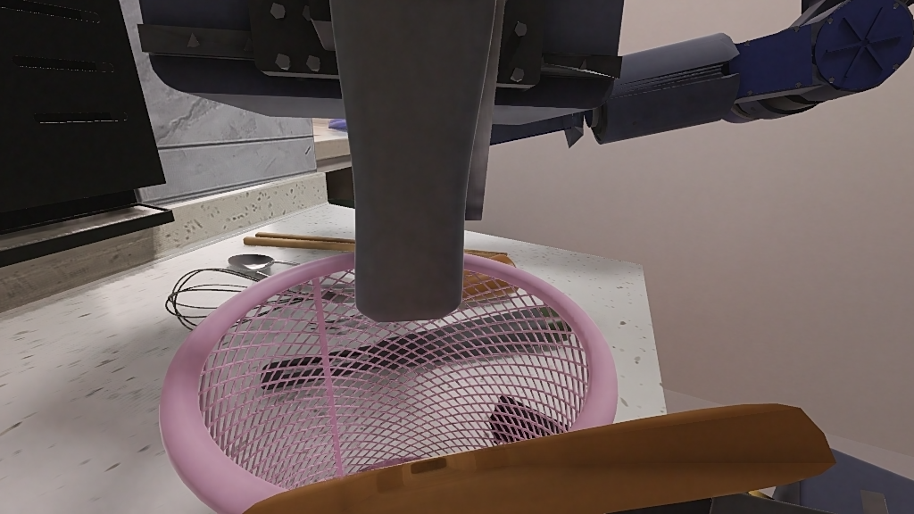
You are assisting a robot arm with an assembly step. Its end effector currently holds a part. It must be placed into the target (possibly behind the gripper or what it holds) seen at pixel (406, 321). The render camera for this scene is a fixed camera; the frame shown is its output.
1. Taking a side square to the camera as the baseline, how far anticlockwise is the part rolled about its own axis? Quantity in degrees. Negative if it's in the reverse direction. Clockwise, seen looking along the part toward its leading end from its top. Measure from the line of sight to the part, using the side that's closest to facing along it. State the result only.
4
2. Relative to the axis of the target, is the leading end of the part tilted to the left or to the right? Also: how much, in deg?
Left, 1°
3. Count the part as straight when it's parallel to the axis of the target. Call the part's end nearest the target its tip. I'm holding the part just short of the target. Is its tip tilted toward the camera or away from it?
Away from the camera.
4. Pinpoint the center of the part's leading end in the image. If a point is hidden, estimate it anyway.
(408, 311)
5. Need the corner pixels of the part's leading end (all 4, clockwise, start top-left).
(364, 302), (448, 299), (454, 321), (363, 325)
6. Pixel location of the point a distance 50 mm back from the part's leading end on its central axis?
(413, 46)
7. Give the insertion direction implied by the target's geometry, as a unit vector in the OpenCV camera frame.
[-0.05, 0.92, 0.40]
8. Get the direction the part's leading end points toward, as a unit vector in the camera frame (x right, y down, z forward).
[-0.07, 0.89, 0.45]
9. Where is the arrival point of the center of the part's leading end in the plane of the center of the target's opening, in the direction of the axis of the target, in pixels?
(408, 319)
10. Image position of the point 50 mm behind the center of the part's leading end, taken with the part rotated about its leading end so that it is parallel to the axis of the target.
(409, 47)
